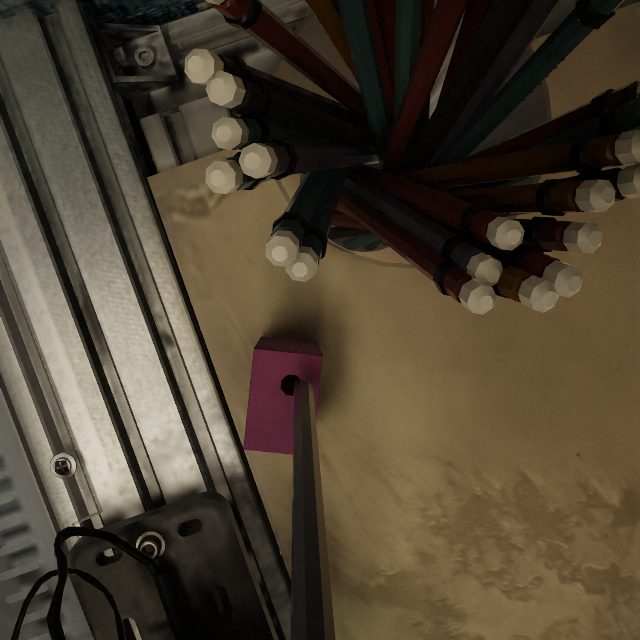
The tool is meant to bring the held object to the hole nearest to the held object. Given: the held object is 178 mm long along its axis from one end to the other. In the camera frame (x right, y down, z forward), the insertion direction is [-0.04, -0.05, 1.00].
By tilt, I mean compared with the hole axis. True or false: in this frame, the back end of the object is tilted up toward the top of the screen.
False
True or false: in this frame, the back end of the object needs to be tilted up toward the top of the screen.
True
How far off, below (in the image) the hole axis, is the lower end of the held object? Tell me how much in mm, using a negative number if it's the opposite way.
0.1
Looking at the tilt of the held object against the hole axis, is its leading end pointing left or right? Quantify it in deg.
0°
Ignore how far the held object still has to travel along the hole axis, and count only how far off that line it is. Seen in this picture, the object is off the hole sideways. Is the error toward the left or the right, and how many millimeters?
Toward the right, 4.4 mm
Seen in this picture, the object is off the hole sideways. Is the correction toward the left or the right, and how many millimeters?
Toward the left, 4.4 mm
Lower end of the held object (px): (303, 388)
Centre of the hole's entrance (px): (291, 385)
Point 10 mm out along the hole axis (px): (291, 389)
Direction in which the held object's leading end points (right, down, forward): [-0.03, -0.17, 0.98]
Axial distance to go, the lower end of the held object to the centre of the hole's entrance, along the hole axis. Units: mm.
Can't tell exactly when looking along the axis: roughly 0 to 25 mm. A side view would settle it.
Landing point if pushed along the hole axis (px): (302, 385)
